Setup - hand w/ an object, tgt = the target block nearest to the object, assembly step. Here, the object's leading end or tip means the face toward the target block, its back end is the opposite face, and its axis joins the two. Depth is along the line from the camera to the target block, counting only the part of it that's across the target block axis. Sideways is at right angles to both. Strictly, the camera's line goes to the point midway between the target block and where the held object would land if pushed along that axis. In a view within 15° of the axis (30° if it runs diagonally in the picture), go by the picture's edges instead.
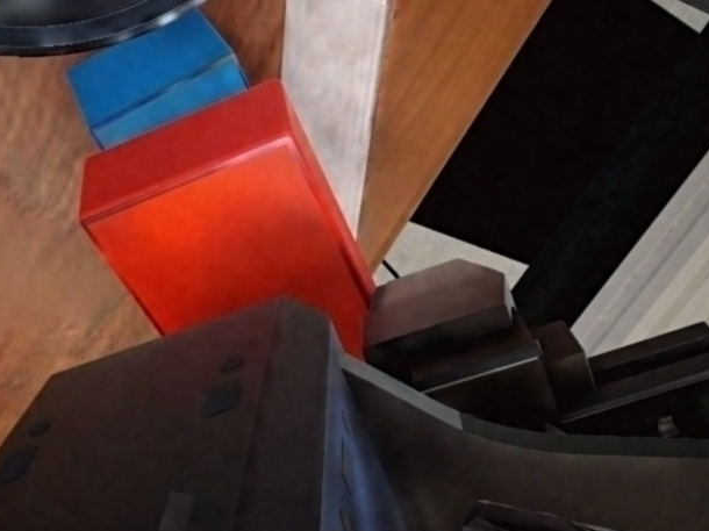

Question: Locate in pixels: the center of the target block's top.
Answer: (226, 214)
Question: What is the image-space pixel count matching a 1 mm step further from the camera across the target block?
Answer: 4.2
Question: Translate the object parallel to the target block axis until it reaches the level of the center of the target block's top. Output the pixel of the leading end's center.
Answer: (229, 211)
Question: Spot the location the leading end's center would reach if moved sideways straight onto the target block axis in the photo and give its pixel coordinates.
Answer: (297, 333)
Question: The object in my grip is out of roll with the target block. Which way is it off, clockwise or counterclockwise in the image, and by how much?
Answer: Counterclockwise, by 2°.
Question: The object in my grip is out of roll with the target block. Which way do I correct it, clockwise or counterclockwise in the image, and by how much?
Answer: Clockwise, by 2°.
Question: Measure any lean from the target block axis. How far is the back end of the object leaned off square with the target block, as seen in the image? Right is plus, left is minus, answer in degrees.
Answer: -14°
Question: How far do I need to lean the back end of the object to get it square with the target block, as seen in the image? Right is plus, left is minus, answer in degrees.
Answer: 14°
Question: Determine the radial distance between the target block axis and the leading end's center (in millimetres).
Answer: 1 mm
